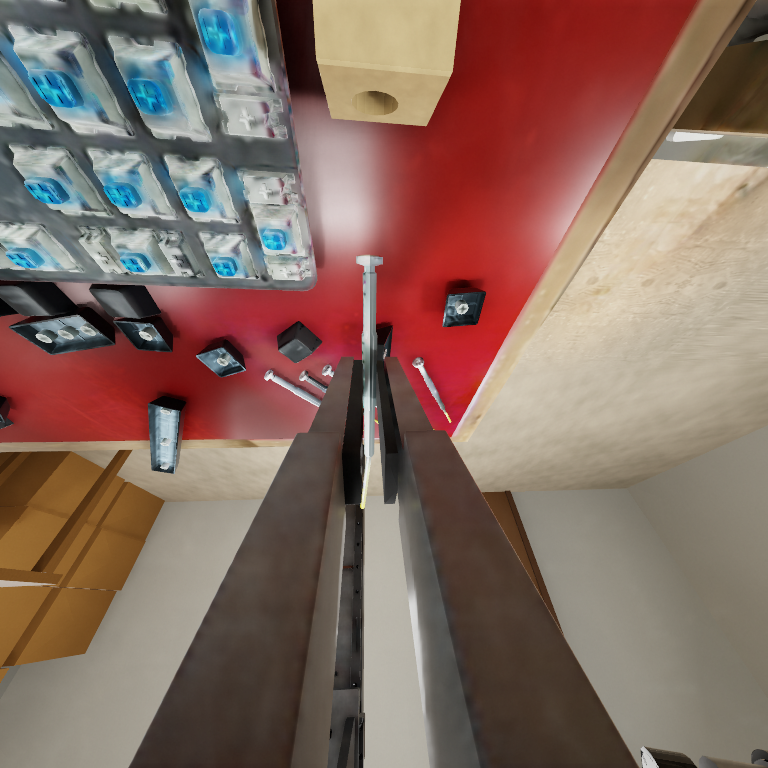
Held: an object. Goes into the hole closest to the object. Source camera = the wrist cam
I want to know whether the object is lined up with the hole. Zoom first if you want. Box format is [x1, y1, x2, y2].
[90, 0, 540, 450]
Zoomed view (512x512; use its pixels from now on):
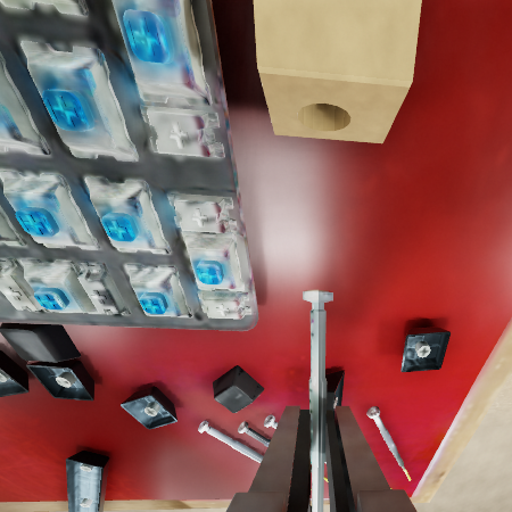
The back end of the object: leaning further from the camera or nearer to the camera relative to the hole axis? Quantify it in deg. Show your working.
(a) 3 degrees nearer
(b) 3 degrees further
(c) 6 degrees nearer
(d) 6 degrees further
If it were straight, the object would be seen about 91° from end-on
It's seen about 88° from end-on
Its back end leans 91 - 88 = 3° nearer to the camera, so its leading end points further from the camera
Final answer: a
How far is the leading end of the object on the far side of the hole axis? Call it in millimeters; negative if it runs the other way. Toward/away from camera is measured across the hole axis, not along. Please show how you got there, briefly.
Leading end at (318, 290), hole at (324, 118)
Gap along the axis ≈ 31.7 mm
Pushed straight in, it lands at (320, 92)
Its miss has a component of 25.6 px nearer to the camera
Scale that way ≈ 2.89 px/mm
Offset = 25.6 / 2.89 = 8.9 mm
Final answer: -8.9
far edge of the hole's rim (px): (323, 131)
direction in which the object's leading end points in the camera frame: [0.04, -0.90, -0.42]
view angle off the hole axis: 70 degrees
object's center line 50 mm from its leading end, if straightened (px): (316, 469)
